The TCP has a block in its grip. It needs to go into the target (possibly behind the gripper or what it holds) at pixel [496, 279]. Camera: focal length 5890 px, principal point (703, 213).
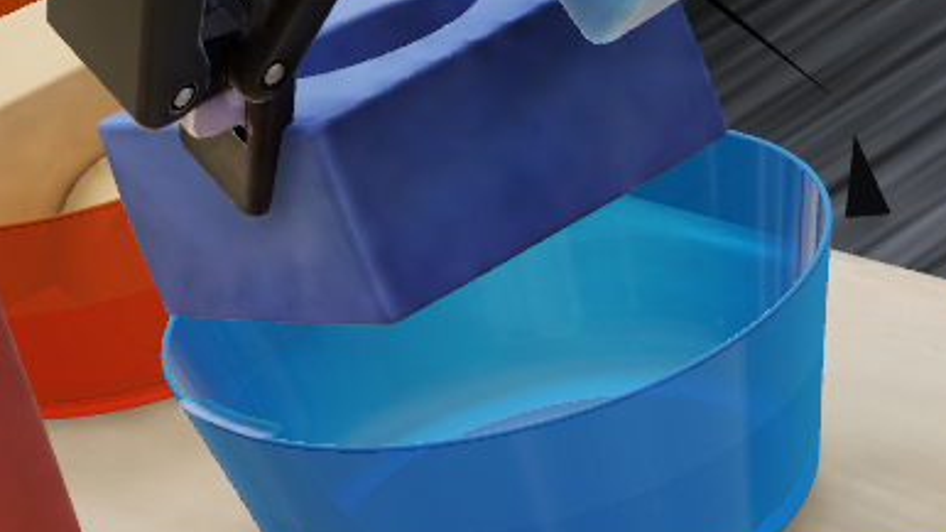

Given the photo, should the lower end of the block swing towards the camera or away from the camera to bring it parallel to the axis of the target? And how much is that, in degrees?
away, 11°

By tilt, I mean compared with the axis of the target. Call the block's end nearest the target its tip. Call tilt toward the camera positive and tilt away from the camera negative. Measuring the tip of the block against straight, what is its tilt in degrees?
+11°

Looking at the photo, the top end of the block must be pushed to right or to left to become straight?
right

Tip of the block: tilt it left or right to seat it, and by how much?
Left by 7°

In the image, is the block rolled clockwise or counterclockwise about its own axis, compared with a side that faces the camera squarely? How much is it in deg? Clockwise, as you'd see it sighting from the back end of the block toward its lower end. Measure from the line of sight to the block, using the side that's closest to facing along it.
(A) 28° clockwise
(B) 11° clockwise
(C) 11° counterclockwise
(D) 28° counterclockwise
D
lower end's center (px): (447, 229)
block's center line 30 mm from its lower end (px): (384, 71)
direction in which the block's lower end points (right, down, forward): [0.35, 0.90, 0.26]
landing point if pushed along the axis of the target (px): (463, 288)
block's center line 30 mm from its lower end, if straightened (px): (406, 75)
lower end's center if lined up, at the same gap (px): (481, 221)
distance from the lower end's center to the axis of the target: 6.0 mm
